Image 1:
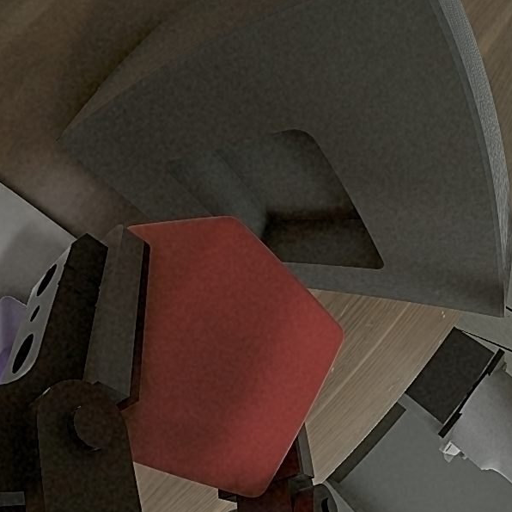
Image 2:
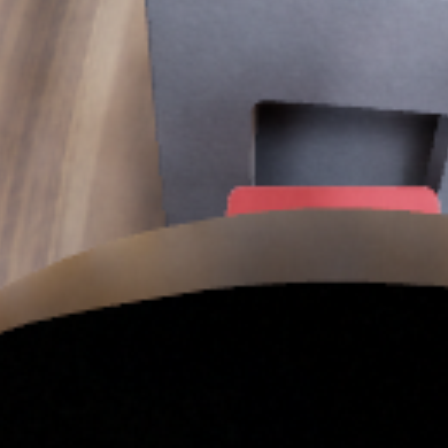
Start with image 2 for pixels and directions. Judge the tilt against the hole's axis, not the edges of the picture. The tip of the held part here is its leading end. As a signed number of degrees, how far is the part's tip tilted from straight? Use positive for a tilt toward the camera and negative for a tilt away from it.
+4°
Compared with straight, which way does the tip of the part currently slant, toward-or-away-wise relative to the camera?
Toward the camera
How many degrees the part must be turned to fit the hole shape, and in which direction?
4° clockwise
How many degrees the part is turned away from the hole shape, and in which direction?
4° counterclockwise
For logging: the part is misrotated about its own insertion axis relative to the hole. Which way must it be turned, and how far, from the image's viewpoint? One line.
clockwise 4 degrees
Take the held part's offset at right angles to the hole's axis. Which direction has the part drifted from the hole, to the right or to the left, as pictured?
It has drifted to the left.
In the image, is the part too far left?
Yes
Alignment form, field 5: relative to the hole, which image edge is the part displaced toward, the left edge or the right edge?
Left edge
